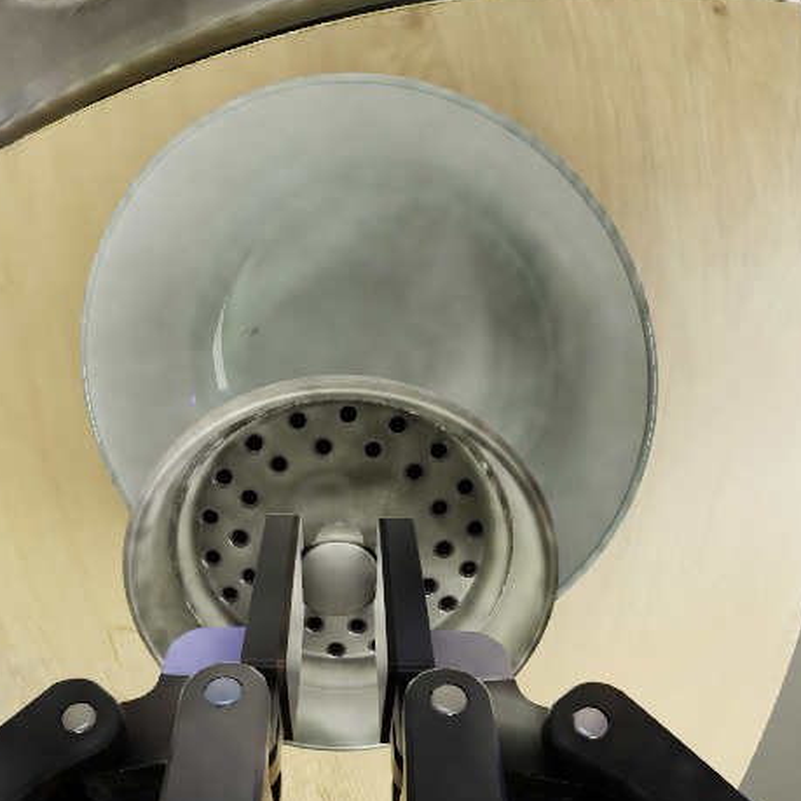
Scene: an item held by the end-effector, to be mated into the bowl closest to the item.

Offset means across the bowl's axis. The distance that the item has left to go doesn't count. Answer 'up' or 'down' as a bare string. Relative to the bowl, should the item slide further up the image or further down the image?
up
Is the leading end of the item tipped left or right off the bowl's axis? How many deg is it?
left, 16 degrees
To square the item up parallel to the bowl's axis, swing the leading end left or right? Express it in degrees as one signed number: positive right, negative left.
16
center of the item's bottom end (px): (341, 542)
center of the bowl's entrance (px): (328, 397)
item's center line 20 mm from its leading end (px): (340, 594)
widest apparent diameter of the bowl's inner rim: 586 px
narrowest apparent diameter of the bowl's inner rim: 547 px
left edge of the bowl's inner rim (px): (84, 379)
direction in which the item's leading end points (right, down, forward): [0.07, -0.35, 0.93]
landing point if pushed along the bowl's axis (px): (383, 473)
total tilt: 16 degrees
